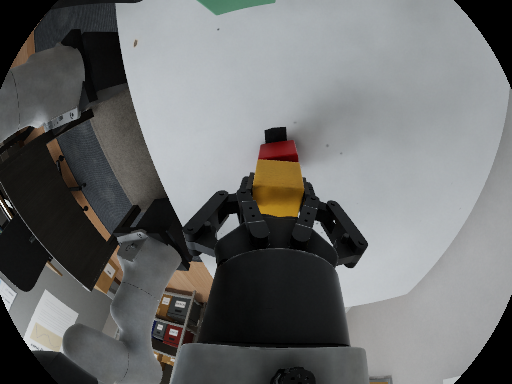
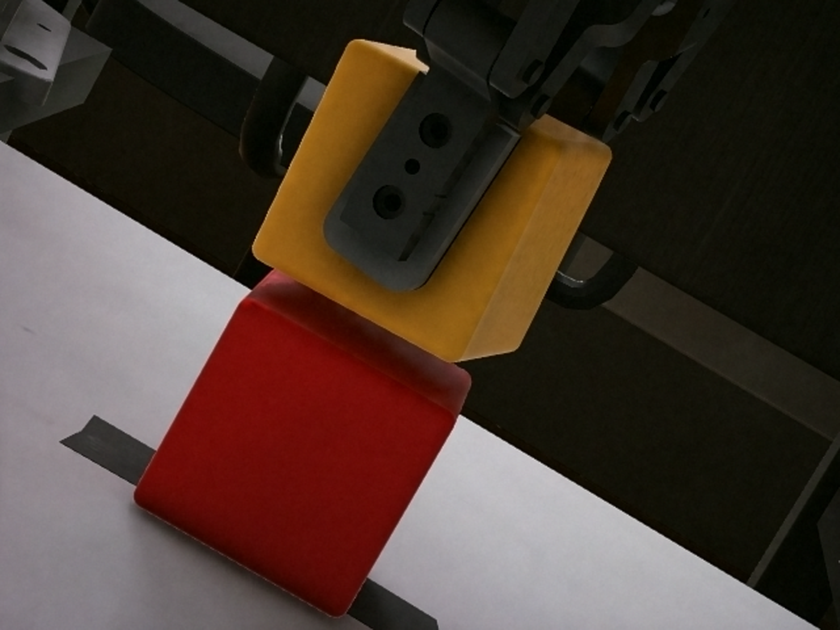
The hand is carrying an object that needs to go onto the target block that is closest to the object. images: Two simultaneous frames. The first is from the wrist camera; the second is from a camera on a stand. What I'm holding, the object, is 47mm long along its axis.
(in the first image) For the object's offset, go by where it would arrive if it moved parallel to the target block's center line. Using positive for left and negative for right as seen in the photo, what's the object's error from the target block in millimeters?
+4.0 mm

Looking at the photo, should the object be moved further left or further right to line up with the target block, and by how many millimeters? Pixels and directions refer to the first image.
Further right, 4.0 mm

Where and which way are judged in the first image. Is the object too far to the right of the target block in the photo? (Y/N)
N

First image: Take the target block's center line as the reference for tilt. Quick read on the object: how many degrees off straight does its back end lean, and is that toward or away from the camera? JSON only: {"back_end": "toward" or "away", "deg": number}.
{"back_end": "away", "deg": 4}

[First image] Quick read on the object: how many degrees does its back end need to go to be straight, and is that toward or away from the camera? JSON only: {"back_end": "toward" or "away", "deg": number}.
{"back_end": "toward", "deg": 4}

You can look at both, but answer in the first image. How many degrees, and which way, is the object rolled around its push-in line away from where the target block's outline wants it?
13° clockwise.

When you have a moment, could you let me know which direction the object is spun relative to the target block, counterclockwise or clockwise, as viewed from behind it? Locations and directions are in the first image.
Clockwise
